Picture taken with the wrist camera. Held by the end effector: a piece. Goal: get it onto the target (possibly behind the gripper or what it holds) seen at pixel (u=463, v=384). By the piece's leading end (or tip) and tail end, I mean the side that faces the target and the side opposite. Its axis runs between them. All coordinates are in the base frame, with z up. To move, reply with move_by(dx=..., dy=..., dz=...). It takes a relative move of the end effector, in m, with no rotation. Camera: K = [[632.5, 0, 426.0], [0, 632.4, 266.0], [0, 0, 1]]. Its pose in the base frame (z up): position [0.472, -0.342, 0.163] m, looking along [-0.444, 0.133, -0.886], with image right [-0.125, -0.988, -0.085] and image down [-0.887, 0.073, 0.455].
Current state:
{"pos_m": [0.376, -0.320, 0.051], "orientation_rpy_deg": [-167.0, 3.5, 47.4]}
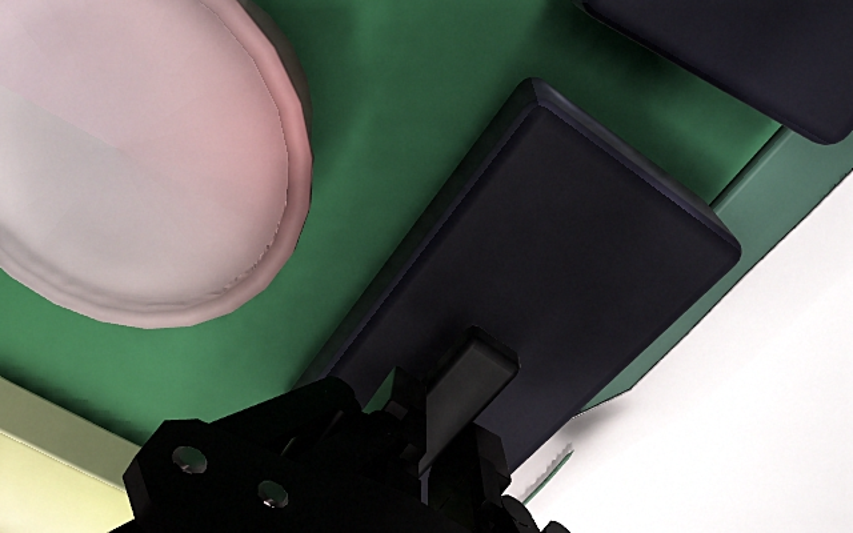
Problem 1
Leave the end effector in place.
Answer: move_by(dx=0.000, dy=0.000, dz=0.000)
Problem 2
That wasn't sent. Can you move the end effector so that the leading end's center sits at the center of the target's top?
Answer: move_by(dx=-0.005, dy=-0.007, dz=-0.017)
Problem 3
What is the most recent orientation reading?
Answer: [-167.0, 3.5, 47.4]
